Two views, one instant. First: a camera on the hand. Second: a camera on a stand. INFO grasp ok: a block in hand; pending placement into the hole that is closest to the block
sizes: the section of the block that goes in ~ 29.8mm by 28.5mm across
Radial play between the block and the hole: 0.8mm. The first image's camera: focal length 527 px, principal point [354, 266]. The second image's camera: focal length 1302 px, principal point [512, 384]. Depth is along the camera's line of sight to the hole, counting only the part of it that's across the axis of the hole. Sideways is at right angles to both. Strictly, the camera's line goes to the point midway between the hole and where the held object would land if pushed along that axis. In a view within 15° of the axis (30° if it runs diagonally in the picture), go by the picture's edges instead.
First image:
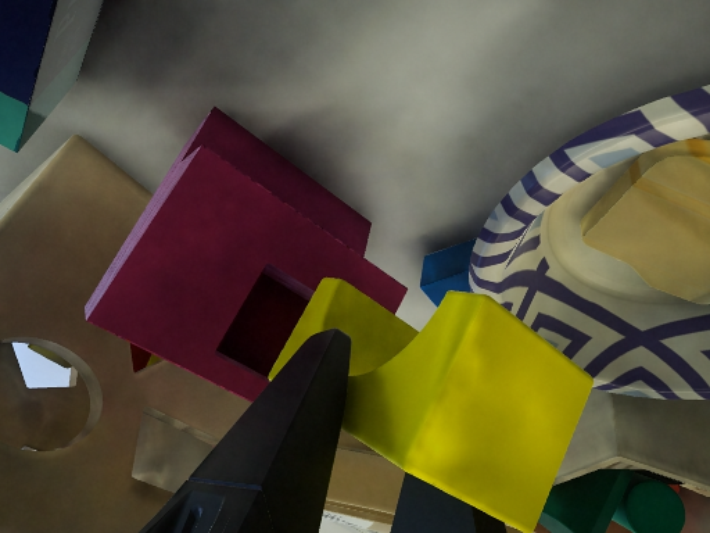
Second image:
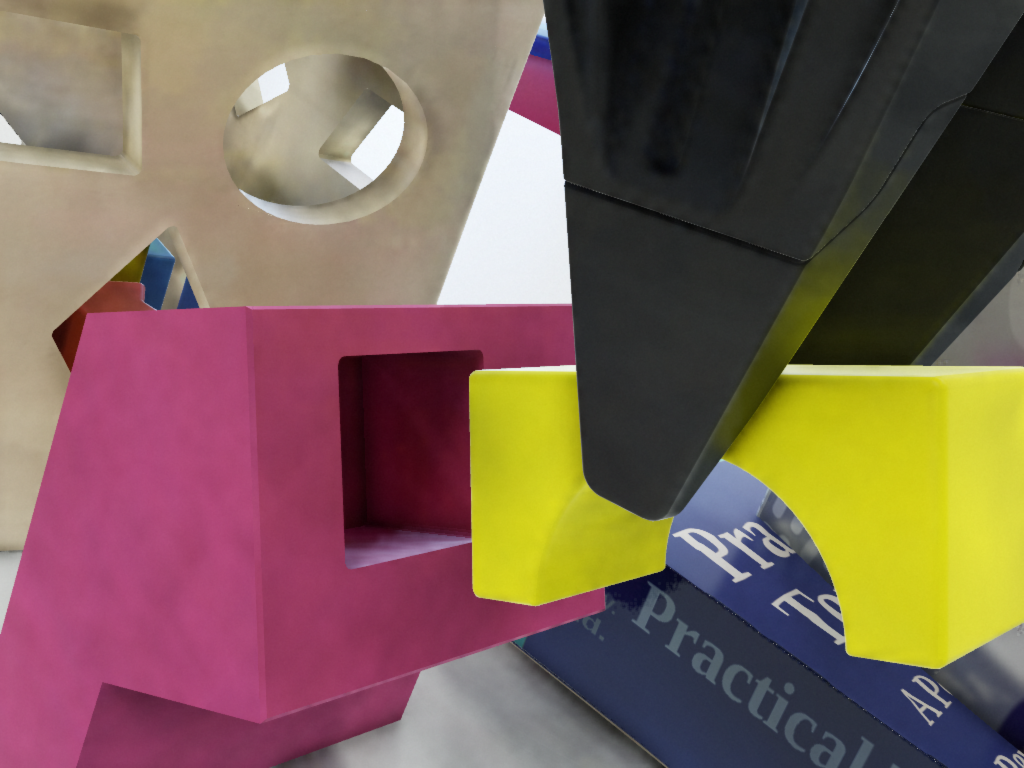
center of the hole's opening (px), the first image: [285, 332]
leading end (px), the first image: [340, 353]
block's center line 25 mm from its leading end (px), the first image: [392, 373]
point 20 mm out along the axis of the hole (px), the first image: [311, 343]
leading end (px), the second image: [540, 473]
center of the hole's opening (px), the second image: [418, 453]
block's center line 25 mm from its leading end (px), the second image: [704, 486]
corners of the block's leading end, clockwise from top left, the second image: [464, 370], [604, 363], [606, 563], [468, 598]
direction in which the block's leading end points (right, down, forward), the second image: [-0.77, -0.02, 0.63]
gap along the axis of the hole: 26.9 mm
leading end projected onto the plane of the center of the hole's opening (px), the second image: [394, 463]
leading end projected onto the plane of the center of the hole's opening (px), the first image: [300, 337]

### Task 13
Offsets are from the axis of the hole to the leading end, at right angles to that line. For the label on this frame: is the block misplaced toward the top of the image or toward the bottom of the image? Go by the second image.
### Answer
Bottom

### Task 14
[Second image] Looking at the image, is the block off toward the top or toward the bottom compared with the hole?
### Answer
It's off toward the bottom of the image.

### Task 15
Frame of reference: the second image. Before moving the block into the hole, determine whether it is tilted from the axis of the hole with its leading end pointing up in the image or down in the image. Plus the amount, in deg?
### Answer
0.6° up

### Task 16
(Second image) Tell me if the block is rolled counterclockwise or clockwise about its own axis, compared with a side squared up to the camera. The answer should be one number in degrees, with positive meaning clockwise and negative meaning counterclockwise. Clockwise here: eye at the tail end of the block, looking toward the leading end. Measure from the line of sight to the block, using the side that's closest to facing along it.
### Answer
-8.2

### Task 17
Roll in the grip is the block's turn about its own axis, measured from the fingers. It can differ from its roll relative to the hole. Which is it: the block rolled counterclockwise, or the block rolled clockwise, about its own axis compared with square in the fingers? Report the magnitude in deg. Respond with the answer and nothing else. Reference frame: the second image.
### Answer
0.5° clockwise

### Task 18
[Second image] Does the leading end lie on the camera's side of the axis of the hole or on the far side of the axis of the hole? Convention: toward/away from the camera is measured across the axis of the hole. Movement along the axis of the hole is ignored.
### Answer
camera's side

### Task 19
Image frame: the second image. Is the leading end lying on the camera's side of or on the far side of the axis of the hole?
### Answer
camera's side

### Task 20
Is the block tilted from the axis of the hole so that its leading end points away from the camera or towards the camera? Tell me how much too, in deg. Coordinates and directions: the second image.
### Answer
0.3° away

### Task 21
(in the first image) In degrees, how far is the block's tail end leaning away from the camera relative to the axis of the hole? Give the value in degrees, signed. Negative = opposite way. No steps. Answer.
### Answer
0.5

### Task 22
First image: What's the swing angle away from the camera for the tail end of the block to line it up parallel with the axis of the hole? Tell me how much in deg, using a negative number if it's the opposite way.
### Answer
-0.5
